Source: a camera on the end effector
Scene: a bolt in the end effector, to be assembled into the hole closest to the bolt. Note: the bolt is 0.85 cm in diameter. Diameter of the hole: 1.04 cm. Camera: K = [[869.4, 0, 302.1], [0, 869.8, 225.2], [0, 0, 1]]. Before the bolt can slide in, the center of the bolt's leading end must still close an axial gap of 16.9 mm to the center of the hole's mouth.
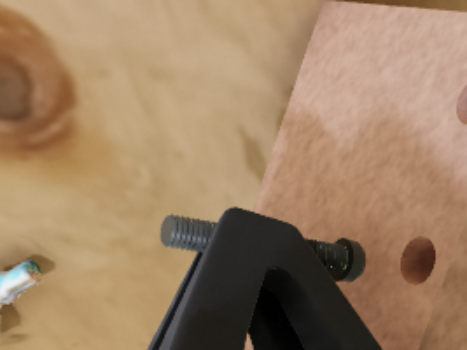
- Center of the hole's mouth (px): (417, 260)
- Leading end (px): (356, 262)
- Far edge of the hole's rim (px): (401, 256)
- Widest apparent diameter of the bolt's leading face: 43 px
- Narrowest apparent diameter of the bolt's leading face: 25 px
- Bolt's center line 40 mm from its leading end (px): (171, 231)
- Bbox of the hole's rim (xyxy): [400, 236, 435, 285]
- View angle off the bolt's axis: 54.1 deg
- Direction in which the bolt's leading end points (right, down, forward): [0.83, 0.16, 0.53]
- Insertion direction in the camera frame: [0.79, 0.22, 0.57]
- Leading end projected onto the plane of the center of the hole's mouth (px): (417, 278)

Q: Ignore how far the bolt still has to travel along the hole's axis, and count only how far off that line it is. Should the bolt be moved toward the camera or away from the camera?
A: away from the camera

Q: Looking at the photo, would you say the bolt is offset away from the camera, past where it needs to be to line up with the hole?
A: No

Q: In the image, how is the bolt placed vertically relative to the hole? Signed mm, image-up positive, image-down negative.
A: -3.6 mm

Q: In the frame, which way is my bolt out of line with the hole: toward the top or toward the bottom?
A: bottom

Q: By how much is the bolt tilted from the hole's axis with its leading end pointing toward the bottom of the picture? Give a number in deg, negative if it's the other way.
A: -4.0

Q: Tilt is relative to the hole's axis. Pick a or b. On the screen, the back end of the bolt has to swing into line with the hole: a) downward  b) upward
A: b

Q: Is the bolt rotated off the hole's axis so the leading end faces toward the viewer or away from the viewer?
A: Toward

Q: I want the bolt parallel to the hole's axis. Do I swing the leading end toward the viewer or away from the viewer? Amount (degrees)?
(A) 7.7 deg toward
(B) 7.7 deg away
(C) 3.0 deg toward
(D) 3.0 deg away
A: D
